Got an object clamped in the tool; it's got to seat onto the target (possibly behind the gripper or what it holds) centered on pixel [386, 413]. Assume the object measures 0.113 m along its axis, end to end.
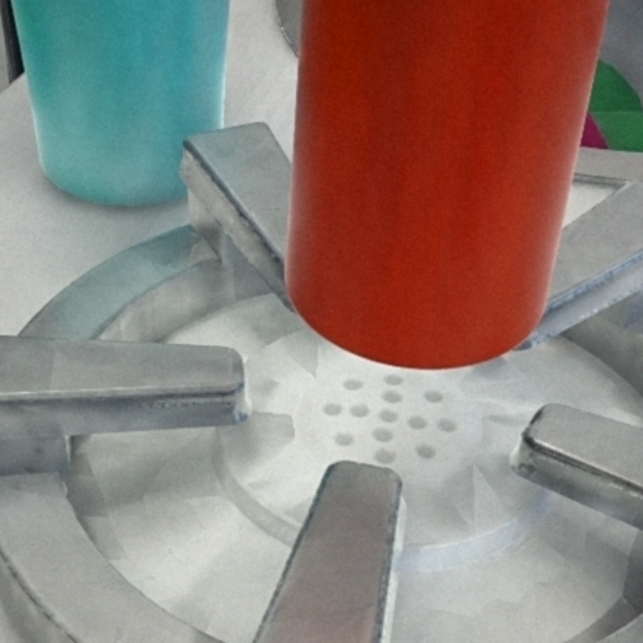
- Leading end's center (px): [414, 289]
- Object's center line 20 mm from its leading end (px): [432, 159]
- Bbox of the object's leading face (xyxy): [283, 215, 543, 375]
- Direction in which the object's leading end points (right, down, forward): [-0.07, 0.68, 0.73]
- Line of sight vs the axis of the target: 50 degrees
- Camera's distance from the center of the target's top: 22.4 cm
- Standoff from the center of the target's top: 34.2 mm
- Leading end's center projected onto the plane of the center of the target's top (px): [393, 474]
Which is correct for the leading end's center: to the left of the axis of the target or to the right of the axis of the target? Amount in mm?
2.1 mm right
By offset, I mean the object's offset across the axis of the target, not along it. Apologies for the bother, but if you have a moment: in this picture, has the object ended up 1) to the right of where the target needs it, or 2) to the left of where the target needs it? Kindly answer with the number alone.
1
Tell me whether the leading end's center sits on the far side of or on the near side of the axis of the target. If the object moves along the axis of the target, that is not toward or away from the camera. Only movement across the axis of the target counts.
Near side
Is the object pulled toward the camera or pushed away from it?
pulled
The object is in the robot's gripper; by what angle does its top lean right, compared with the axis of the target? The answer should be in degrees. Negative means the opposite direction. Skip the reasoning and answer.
1
